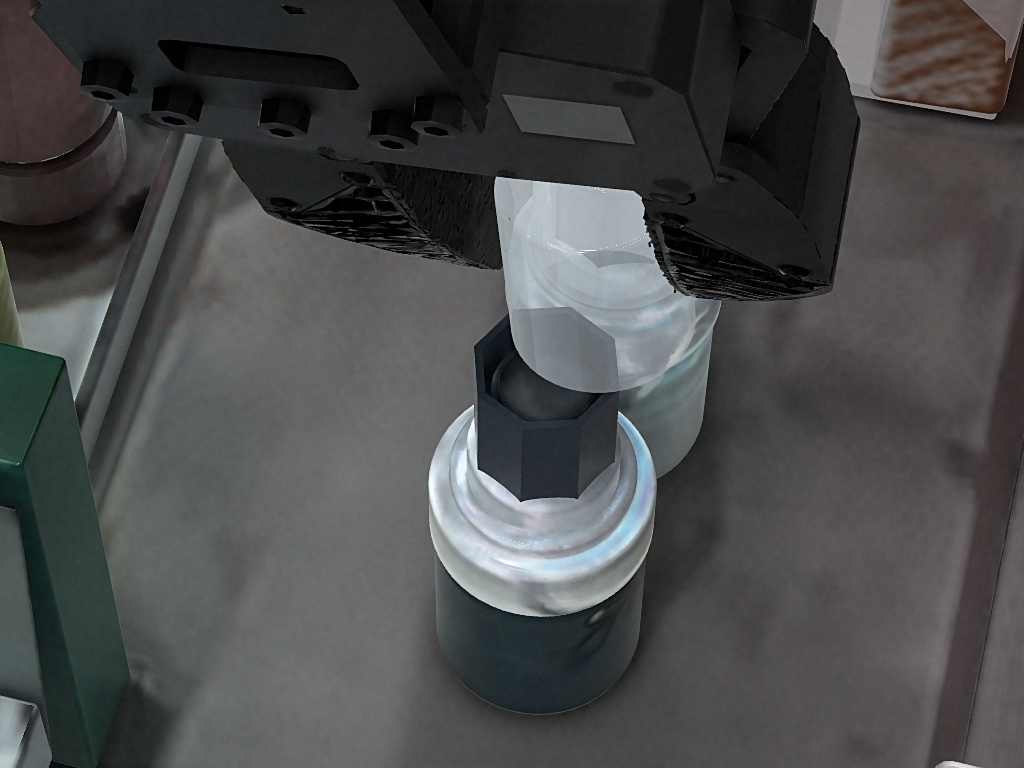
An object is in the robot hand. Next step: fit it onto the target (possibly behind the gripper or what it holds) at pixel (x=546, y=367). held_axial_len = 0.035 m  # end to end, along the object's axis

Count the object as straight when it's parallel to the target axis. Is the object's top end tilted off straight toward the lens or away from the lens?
Away from the lens, 6 degrees.
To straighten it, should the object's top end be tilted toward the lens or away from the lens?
Toward the lens, 6 degrees.
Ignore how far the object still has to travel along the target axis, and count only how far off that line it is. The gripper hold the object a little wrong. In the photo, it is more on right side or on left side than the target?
Right side
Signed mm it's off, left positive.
-9.2 mm
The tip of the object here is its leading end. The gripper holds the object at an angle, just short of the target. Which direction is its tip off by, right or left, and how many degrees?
Right, 5 degrees
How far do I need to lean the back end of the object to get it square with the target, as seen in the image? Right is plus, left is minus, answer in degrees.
5°
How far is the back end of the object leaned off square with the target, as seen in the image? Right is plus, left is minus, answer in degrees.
-5°
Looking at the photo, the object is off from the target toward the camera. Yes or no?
No
